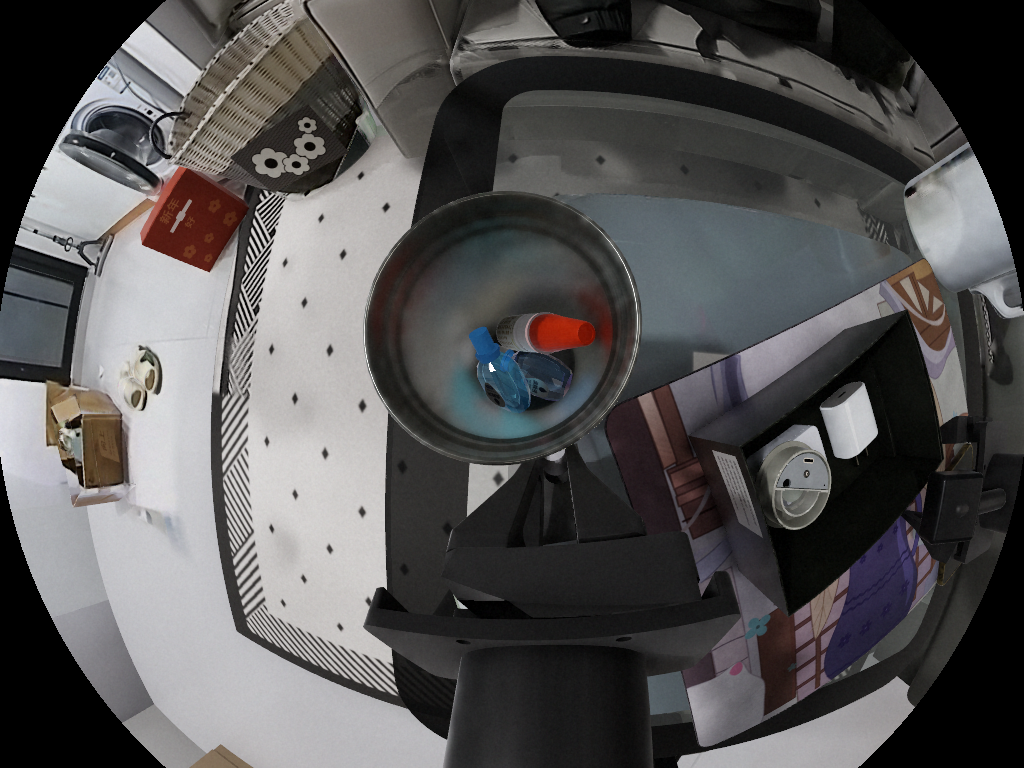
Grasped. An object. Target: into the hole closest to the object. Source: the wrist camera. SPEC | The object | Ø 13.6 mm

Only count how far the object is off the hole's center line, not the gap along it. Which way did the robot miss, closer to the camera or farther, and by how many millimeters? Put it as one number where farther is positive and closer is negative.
-2.3 mm

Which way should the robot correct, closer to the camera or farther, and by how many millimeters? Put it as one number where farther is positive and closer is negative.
+2.3 mm
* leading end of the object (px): [556, 463]
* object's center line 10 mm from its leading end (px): [554, 454]
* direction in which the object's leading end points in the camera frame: [0.21, 0.61, 0.77]
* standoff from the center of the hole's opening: 14.5 mm
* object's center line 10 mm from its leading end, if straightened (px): [554, 454]
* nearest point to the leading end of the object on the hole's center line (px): [555, 459]
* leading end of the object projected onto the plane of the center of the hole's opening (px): [558, 474]
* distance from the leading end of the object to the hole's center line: 2.3 mm
